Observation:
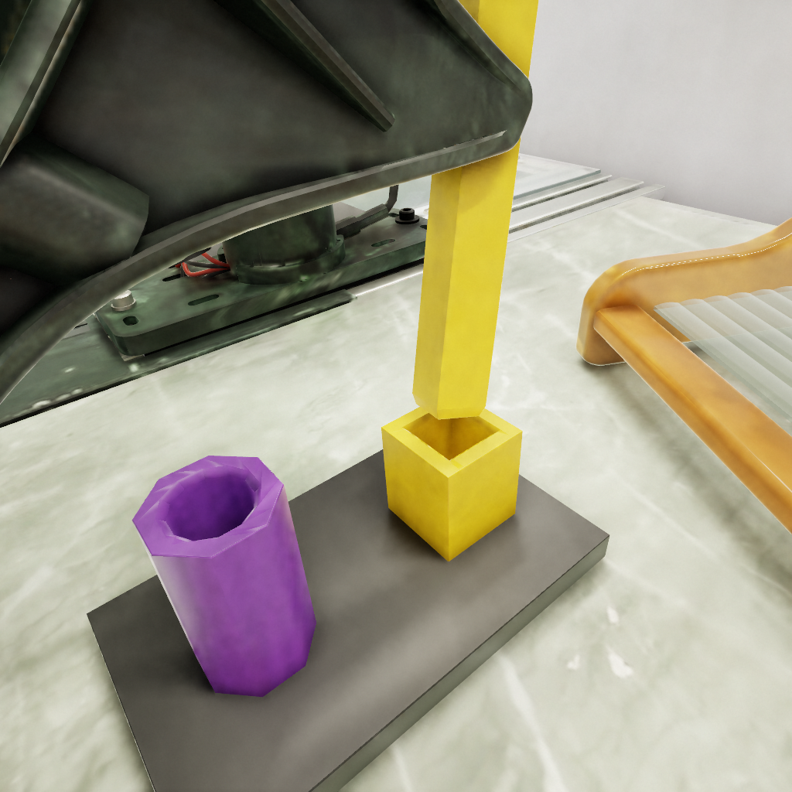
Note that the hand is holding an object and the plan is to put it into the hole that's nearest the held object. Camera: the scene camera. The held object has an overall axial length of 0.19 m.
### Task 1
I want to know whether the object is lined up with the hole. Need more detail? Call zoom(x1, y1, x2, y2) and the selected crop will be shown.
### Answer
zoom(260, 170, 620, 530)
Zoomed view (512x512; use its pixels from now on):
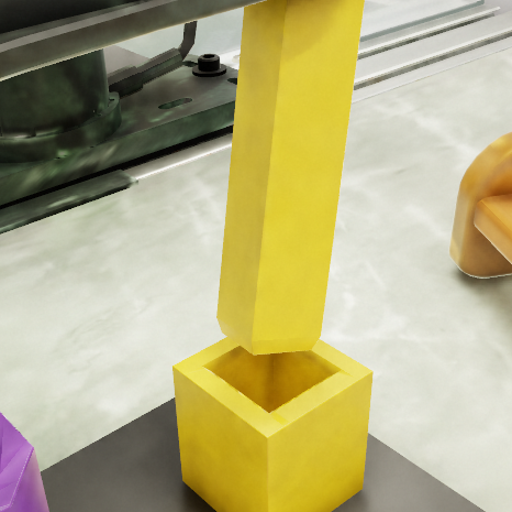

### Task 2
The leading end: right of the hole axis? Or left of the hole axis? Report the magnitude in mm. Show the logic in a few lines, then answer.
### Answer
Leading end at x=266, y=342, hole at x=271, y=367
Gap along the axis ≈ 4.5 mm
Pushed straight in, it lands at x=266, y=361
Its miss has a component of 5.0 px left
Scale that way ≈ 5.5 px/mm
Offset = 5.0 / 5.5 = 0.9 mm
=> 0.9 mm left

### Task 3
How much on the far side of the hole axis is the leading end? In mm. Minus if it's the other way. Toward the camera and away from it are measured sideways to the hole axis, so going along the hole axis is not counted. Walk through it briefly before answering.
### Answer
Leading end at x=266, y=342, hole at x=271, y=367
Gap along the axis ≈ 4.5 mm
Pushed straight in, it lands at x=266, y=361
Its miss has a component of 6.1 px farther from the camera
Scale that way ≈ 3.41 px/mm
Offset = 6.1 / 3.41 = 1.8 mm
=> +1.8

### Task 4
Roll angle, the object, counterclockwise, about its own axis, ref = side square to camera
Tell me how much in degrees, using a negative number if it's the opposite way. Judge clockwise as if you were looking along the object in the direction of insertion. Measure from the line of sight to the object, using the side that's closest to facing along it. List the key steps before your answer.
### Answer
Across its leading end, its midline runs from x=234, y=344 to x=296, y=339
Square to the camera, that would run from x=230, y=338 to x=302, y=346
So it's rolled about 32° counterclockwise
=> +32

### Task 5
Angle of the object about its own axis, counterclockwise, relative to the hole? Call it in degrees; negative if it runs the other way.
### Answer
-14

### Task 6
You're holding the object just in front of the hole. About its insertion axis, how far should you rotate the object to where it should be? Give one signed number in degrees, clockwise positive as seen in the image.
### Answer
-14°

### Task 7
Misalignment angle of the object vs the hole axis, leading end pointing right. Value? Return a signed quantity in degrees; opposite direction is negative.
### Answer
-6

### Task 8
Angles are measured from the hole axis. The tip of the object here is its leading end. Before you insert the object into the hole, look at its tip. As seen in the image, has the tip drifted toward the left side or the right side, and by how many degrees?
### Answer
The left side, 6 degrees

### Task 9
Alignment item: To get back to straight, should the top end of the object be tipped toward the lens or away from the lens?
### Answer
The top end should be tipped 19° toward the lens.
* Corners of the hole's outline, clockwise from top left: x=205, y=366, x=273, y=329, x=338, y=369, x=268, y=412
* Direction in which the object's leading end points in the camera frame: [-0.08, 0.95, 0.29]
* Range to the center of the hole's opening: 14.7 cm
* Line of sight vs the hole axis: 51 degrees
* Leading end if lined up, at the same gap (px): x=271, y=348
